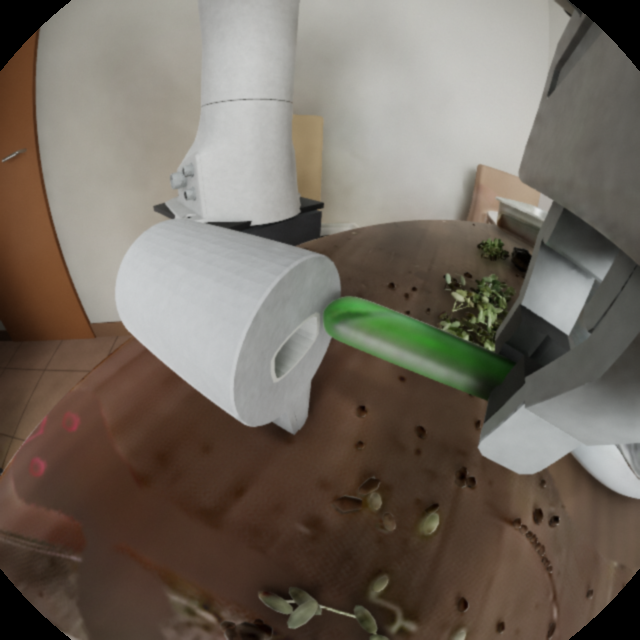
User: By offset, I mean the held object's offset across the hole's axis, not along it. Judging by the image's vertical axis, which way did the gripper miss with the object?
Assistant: Up
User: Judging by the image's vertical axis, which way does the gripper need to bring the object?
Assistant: Down
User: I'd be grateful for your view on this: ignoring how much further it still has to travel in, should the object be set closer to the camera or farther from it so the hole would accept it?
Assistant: closer
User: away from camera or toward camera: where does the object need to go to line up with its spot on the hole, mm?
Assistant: toward camera, 3.2 mm
